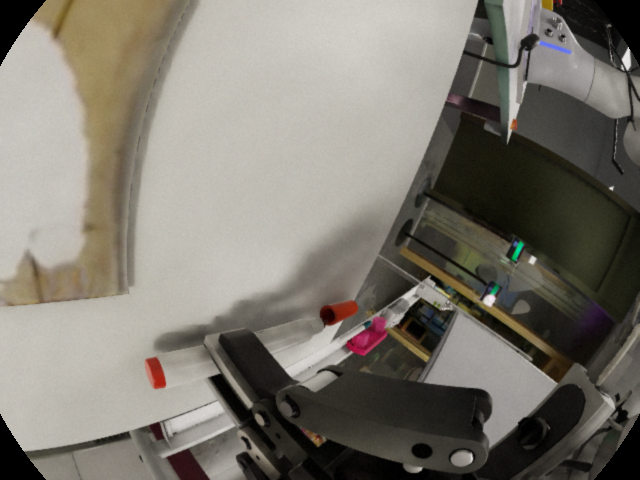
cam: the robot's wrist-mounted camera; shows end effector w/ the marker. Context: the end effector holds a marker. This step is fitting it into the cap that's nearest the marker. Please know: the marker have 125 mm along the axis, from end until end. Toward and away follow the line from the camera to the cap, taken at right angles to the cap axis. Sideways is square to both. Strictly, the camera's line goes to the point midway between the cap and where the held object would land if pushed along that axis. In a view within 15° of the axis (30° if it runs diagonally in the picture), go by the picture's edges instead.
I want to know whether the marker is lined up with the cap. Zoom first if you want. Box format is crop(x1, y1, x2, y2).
crop(300, 280, 400, 380)
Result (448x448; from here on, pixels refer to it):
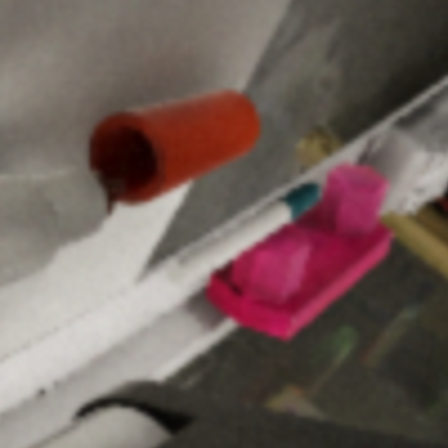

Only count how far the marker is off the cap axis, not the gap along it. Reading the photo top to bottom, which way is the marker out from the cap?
Toward the bottom

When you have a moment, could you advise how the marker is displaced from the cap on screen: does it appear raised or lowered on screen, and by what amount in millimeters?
Lowered, 4 mm

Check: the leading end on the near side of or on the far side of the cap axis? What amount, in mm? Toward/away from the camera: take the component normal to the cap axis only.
4 mm to the near side

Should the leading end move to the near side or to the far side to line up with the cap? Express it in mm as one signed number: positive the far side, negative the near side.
4

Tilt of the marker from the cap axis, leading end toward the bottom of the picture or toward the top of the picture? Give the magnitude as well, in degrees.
1° up

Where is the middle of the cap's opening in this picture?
[125, 159]

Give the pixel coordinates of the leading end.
[125, 184]

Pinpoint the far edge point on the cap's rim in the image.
[99, 169]

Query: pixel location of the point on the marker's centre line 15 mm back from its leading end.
[68, 206]

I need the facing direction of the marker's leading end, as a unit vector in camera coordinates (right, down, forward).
[0.59, 0.04, 0.80]

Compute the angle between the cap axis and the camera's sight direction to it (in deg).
37

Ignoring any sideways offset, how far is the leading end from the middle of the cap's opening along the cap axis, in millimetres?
8 mm

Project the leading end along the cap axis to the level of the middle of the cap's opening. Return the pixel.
[152, 174]
